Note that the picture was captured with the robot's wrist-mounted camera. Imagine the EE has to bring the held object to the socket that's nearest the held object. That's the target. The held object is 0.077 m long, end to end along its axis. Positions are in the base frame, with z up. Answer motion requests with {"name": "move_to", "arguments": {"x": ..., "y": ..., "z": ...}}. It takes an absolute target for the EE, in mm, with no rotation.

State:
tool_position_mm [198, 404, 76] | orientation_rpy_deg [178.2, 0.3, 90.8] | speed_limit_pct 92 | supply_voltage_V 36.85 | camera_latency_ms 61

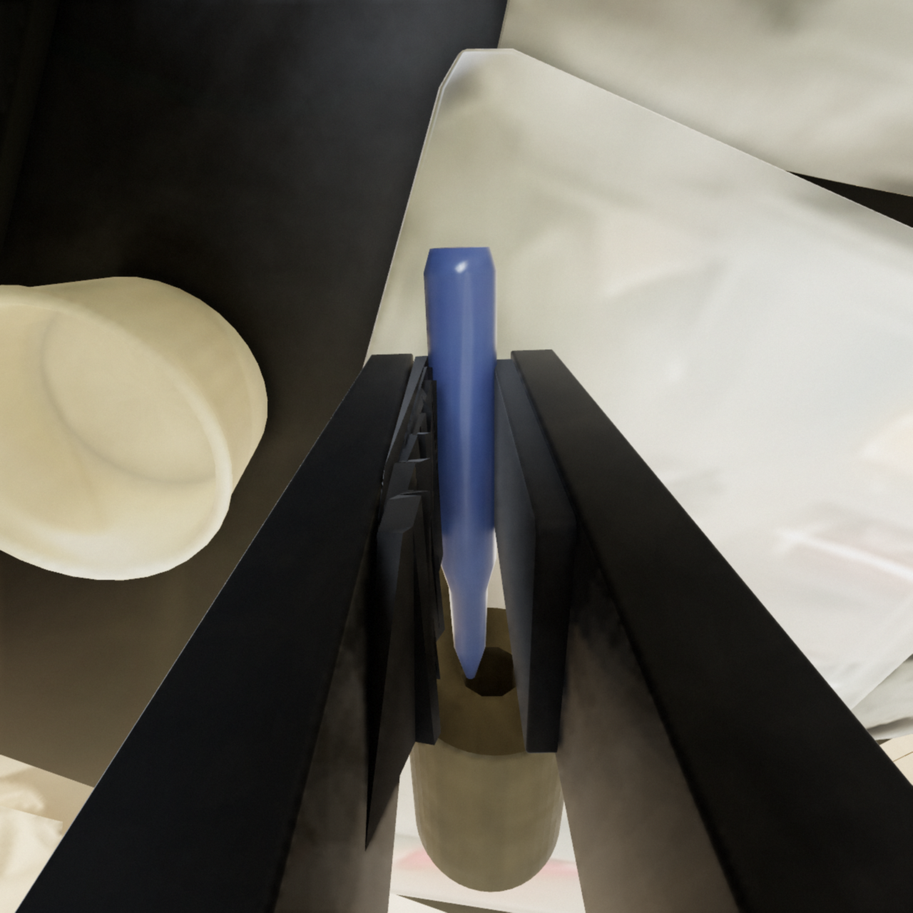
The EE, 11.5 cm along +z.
{"name": "move_to", "arguments": {"x": 198, "y": 404, "z": 191}}
